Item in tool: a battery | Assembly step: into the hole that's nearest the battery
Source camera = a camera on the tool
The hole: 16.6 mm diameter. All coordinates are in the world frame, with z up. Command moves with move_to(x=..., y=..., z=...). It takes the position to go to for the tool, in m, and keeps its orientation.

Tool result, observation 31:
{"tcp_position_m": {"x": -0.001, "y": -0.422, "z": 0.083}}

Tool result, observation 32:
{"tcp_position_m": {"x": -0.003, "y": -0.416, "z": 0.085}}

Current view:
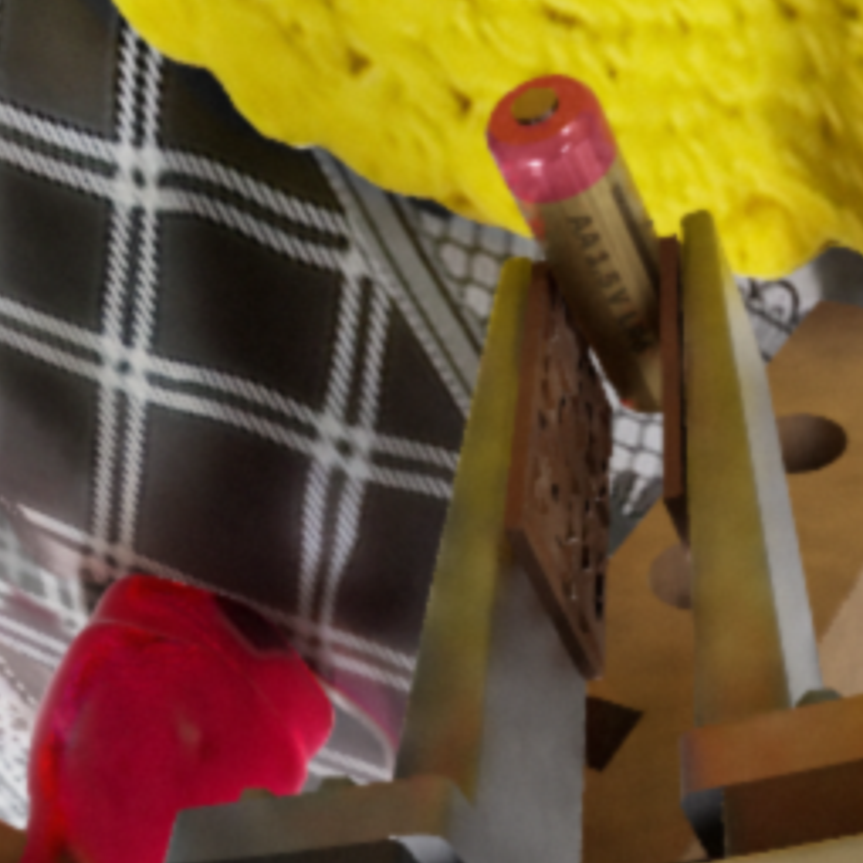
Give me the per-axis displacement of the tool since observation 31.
{"x": -0.002, "y": 0.006, "z": 0.002}
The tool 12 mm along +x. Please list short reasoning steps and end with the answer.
Now at {"x": -0.003, "y": -0.416, "z": 0.085}
Move by {"x": 0.012, "y": 0.000, "z": 0.000}
x: -0.003 + 0.012 = 0.009
y: -0.416 + 0.000 = -0.416
z: 0.085 + 0.000 = 0.085
Answer: move_to(x=0.009, y=-0.416, z=0.085)
